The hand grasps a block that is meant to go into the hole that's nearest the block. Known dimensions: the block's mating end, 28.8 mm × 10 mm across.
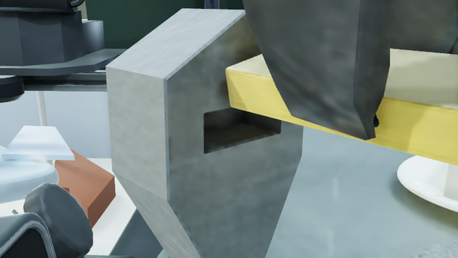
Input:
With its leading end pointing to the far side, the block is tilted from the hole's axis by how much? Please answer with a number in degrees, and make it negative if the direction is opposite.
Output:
-0.1
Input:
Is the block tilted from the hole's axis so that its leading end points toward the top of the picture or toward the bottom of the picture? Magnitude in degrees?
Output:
up, 0.5°
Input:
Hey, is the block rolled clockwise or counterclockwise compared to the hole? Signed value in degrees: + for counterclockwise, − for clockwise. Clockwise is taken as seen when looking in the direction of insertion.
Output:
11.5
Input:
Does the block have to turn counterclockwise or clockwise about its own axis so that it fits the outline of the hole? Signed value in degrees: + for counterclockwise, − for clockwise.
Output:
-11.5
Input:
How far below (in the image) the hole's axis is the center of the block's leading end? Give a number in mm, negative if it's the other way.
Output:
-15
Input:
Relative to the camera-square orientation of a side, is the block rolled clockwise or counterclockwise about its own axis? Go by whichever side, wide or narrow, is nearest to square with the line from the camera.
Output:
counterclockwise
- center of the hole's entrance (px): [245, 124]
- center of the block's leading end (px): [264, 71]
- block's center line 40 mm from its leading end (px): [408, 95]
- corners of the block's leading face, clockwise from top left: [222, 68], [297, 39], [299, 73], [227, 106]
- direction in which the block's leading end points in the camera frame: [-0.68, -0.21, 0.71]
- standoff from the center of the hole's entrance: 2 mm
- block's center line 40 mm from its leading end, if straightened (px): [408, 93]
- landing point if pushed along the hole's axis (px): [257, 70]
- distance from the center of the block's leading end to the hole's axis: 15 mm
